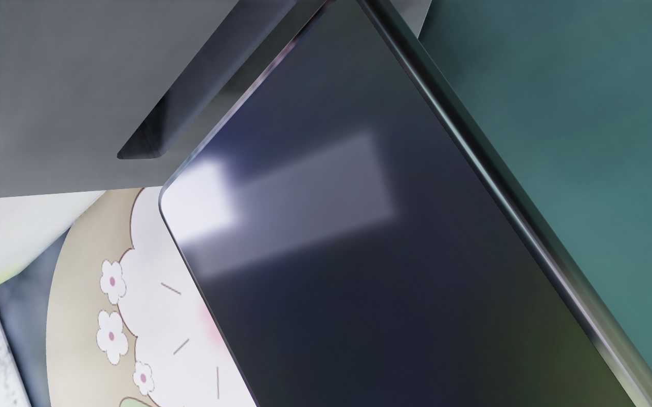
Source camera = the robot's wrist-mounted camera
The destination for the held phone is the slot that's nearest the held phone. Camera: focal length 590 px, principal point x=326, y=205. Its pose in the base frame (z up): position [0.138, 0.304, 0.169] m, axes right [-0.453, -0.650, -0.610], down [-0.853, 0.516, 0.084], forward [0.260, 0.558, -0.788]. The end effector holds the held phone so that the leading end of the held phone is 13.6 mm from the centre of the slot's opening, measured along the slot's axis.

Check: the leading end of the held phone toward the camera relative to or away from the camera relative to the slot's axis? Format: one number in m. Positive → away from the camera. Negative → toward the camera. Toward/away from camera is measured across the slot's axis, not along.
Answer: -0.0038
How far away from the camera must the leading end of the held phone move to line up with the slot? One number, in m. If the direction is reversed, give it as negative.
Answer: 0.0038
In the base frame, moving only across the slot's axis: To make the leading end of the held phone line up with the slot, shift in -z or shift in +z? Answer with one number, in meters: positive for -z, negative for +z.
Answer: 0.0015
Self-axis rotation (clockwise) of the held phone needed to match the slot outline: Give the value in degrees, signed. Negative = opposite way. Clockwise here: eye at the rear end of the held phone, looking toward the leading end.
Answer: -2
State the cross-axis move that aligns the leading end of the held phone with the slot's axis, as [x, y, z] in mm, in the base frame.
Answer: [0.0, 4.3, -1.5]
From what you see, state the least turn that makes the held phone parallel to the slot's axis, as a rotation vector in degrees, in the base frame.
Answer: [0, 1, -2]
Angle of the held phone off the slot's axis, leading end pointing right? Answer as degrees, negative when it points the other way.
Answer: -3
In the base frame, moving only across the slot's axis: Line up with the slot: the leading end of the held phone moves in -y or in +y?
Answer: +y
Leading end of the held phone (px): x=249, y=101
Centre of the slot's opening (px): x=217, y=63
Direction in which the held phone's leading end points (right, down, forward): [-0.49, -0.83, 0.27]
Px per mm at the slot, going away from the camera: 2.5
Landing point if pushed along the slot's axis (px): x=222, y=50
